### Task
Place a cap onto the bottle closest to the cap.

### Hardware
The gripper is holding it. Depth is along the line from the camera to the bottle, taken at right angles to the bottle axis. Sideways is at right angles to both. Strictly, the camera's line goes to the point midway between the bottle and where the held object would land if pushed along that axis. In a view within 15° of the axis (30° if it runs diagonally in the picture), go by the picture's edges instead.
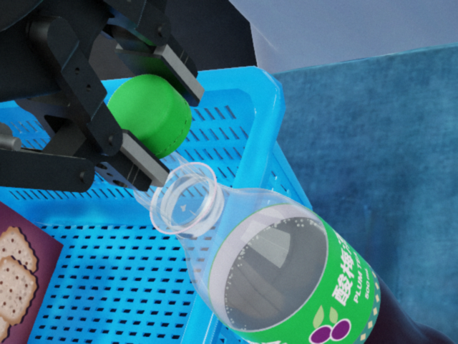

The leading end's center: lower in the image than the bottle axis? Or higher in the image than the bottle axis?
higher

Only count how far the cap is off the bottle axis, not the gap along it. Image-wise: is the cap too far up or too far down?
Too far up
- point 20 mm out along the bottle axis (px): x=127, y=152
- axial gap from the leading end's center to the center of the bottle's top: 11.3 mm
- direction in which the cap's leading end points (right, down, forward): [0.42, 0.44, 0.79]
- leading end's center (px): x=157, y=126
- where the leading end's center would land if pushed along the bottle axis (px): x=173, y=141
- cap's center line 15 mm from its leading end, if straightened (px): x=133, y=106

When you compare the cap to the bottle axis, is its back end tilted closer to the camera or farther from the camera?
closer

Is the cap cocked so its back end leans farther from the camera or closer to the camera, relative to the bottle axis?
closer
